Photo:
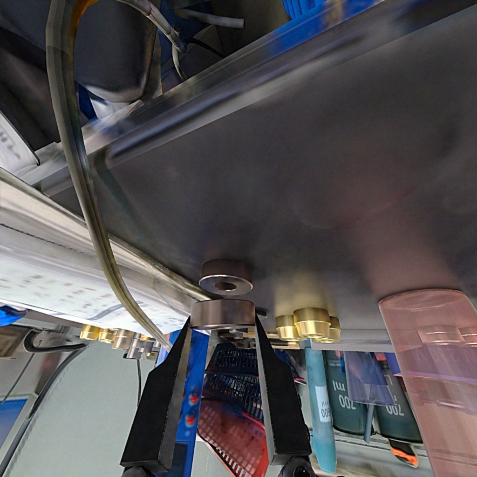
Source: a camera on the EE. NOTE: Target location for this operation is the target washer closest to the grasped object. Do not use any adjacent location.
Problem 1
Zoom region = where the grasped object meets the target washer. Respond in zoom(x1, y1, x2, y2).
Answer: zoom(180, 230, 300, 350)
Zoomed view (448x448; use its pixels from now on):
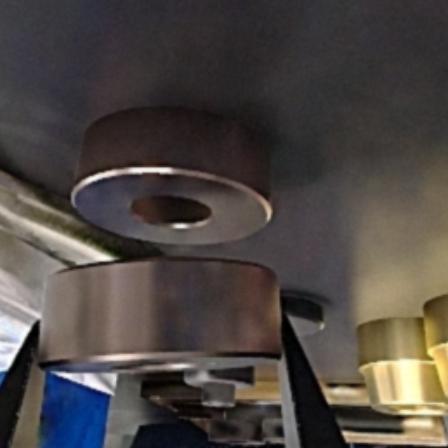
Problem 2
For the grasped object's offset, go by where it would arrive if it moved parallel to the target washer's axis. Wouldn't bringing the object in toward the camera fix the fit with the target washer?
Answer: No
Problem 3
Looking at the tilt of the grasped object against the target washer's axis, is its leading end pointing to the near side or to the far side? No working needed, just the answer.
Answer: Near side
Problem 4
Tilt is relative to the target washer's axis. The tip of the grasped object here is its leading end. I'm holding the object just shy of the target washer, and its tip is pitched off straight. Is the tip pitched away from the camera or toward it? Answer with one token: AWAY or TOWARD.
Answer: TOWARD
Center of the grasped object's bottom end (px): (162, 278)
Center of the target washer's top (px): (170, 212)
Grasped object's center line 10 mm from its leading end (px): (162, 342)
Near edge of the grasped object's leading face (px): (166, 255)
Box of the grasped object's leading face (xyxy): [44, 256, 277, 295]
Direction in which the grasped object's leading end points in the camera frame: [-0.04, -0.88, 0.48]
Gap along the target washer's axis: 15.8 mm
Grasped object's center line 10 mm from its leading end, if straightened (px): (155, 341)
